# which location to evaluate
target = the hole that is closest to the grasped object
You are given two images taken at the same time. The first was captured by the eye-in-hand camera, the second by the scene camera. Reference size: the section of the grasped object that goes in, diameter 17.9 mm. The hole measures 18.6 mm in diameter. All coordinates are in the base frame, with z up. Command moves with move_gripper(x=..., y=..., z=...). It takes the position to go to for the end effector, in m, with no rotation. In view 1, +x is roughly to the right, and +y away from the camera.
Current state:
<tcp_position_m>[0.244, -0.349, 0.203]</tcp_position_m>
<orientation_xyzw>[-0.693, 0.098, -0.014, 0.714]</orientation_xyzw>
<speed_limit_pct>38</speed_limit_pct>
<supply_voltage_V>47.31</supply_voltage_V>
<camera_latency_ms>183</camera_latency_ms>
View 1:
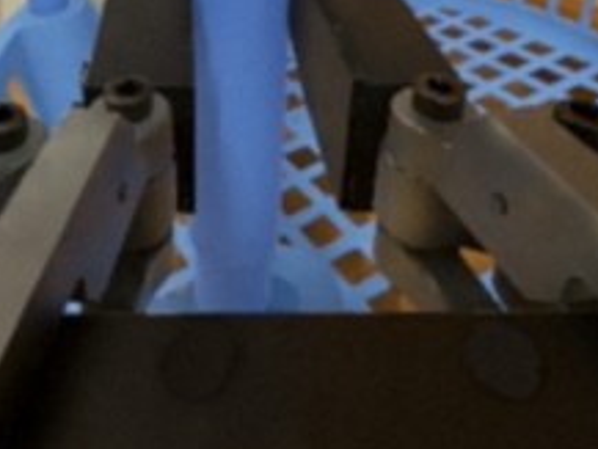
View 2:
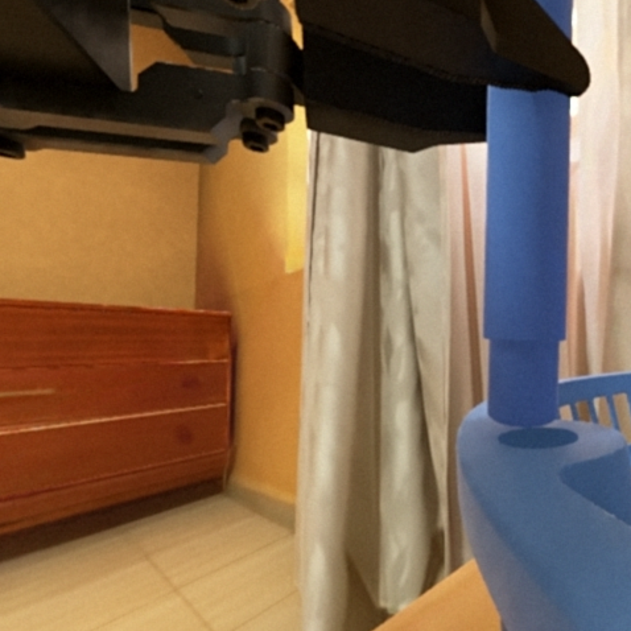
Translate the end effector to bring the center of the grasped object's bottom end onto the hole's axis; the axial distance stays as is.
move_gripper(x=0.251, y=-0.351, z=0.203)
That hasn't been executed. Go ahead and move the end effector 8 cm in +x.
move_gripper(x=0.324, y=-0.349, z=0.203)
